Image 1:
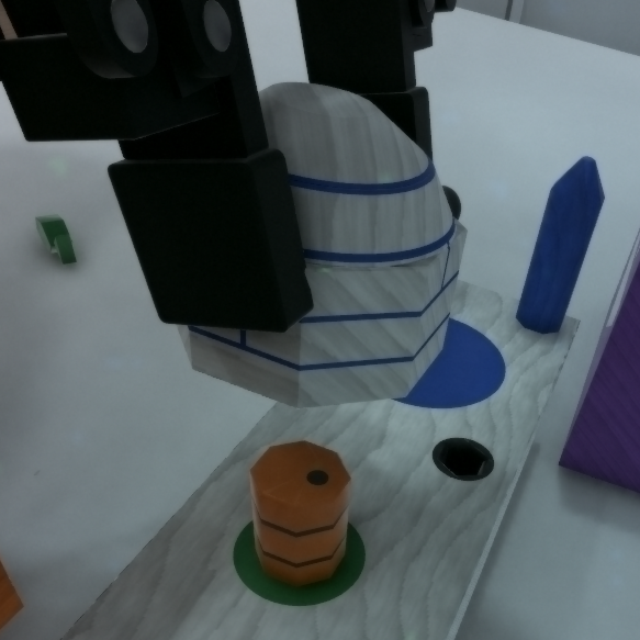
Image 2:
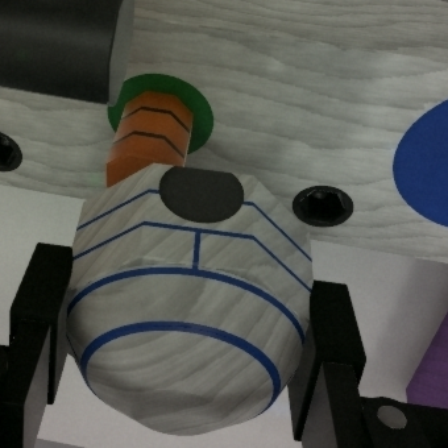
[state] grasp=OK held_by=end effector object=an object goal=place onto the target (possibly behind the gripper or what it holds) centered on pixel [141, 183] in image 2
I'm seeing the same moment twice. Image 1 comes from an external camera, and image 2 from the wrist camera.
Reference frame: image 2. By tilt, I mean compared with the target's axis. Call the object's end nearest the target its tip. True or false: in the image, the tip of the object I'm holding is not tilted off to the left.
False
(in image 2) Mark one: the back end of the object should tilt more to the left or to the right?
left
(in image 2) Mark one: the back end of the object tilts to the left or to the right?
right
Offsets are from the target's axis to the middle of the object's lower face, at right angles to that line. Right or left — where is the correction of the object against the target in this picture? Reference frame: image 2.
Left
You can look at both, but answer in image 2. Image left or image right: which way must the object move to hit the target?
Image left
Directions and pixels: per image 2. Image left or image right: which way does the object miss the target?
Image right
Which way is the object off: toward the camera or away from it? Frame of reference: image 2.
Toward the camera, 5.4 mm.
